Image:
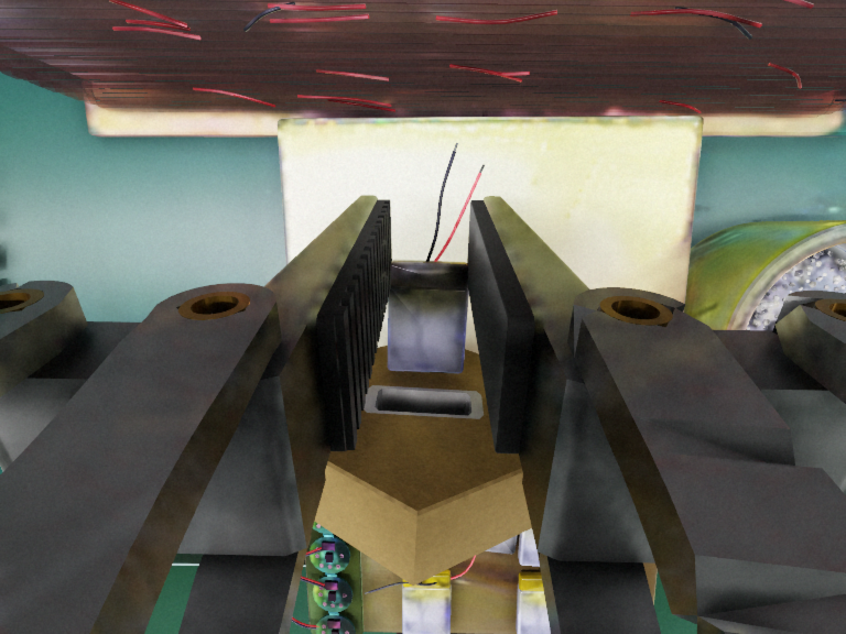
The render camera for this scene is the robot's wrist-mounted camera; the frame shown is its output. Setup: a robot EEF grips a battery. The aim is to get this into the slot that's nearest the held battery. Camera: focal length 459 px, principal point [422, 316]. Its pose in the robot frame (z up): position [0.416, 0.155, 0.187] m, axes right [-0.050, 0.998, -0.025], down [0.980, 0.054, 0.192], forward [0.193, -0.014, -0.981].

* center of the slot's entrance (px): [423, 401]
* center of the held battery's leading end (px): [425, 369]
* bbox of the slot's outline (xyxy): [374, 388, 472, 415]
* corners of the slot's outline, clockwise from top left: [378, 388], [470, 393], [472, 415], [374, 410]
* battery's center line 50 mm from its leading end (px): [433, 172]
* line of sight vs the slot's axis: 51.9 degrees
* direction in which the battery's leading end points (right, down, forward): [-0.04, 0.94, 0.33]
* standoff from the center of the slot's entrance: 1.7 mm
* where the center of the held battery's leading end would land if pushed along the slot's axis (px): [425, 374]
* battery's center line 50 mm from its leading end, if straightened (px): [435, 176]

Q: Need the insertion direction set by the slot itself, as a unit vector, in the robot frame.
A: [0.96, 0.00, -0.29]

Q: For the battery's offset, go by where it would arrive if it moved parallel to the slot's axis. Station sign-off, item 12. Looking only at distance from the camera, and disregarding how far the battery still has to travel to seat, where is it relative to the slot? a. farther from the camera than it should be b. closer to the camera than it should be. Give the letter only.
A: a

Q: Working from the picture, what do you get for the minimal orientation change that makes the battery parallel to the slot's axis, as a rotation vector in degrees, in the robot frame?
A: [0, 9, -1]

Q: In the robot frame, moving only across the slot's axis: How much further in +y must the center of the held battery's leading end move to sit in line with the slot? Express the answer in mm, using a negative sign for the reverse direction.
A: +0.1

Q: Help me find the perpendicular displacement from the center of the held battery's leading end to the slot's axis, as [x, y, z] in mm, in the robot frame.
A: [3.3, 0.1, 11.0]

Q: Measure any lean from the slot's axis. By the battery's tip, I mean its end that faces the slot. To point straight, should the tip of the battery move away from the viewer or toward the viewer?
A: away

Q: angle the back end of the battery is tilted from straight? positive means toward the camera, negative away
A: -8.6°

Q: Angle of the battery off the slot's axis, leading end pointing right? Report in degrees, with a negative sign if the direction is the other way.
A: +0.5

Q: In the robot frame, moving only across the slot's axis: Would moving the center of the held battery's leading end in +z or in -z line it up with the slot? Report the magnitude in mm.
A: +z, 11.0 mm
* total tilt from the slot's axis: 8.6 degrees
